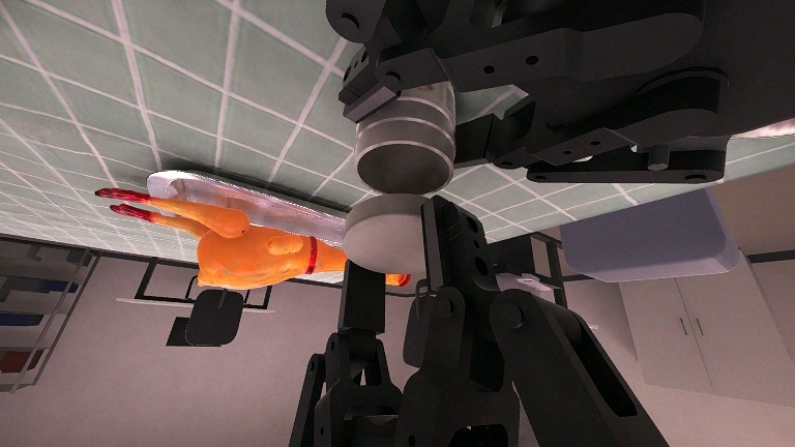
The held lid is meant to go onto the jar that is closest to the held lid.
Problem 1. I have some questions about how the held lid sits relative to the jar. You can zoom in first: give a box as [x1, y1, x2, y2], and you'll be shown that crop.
[290, 110, 500, 320]
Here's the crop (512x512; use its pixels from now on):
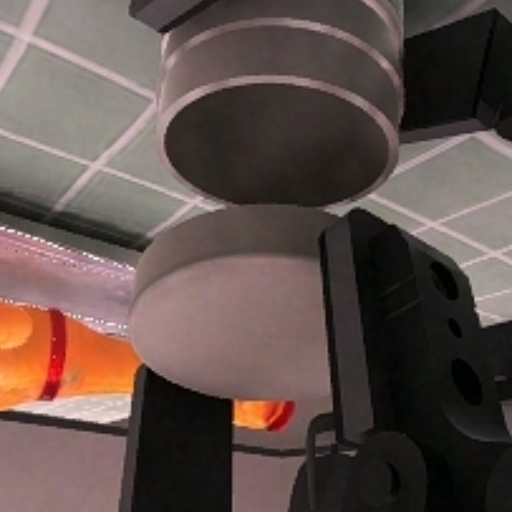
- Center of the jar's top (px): (276, 157)
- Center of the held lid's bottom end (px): (267, 293)
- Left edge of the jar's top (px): (154, 150)
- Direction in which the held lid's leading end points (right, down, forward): [0.01, -0.80, 0.59]
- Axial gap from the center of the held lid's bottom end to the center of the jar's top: 21.5 mm
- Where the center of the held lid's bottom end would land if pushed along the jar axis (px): (273, 199)

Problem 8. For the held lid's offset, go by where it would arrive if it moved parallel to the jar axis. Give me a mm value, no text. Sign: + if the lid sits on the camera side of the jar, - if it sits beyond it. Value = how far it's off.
-16.3

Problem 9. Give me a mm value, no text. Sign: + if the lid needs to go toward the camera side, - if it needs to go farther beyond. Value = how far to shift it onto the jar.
16.3

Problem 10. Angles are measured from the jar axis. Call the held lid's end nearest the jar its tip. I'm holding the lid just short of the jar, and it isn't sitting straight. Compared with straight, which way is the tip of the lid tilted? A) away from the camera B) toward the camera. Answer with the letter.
A

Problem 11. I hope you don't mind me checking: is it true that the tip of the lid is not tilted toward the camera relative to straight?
Yes

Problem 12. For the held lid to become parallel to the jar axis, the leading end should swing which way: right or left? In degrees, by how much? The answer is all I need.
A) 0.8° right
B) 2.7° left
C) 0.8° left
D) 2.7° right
D

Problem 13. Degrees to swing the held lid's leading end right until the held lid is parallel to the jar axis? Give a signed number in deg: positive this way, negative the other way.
2.7
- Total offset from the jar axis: 16.3 mm
